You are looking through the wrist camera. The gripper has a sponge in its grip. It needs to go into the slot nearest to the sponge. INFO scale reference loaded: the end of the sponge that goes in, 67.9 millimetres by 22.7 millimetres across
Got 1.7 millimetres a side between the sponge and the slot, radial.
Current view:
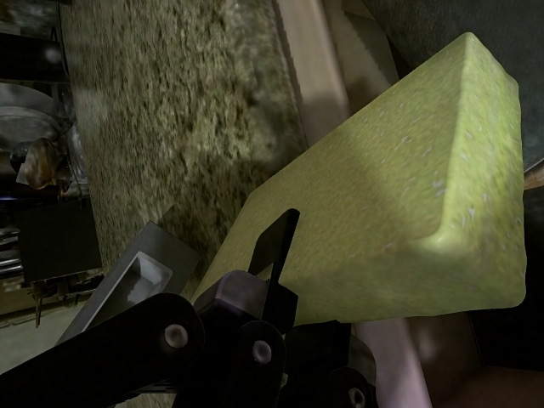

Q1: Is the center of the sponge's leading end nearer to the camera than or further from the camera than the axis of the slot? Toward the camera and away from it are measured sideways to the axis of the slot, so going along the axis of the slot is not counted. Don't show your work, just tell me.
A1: further
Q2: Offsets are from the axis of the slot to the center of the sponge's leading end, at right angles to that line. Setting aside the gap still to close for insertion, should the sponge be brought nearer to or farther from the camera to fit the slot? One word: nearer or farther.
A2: nearer
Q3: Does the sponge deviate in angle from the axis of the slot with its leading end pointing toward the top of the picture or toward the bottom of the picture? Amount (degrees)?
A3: 1° down
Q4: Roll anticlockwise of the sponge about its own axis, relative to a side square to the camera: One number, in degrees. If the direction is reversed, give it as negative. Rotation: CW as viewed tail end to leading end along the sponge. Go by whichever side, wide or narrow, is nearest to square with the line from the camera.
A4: 35
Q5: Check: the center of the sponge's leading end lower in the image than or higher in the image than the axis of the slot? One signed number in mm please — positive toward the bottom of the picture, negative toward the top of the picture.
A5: -1.0
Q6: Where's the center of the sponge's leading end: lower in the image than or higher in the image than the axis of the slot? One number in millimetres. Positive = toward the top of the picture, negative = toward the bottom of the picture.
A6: 1.0
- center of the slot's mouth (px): [123, 312]
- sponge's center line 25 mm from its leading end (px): [267, 246]
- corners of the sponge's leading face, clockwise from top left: [249, 193], [282, 218], [226, 341], [181, 314]
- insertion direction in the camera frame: [-0.53, 0.33, 0.78]
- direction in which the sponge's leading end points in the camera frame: [-0.53, 0.34, 0.78]
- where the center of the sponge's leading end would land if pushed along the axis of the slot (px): [169, 290]
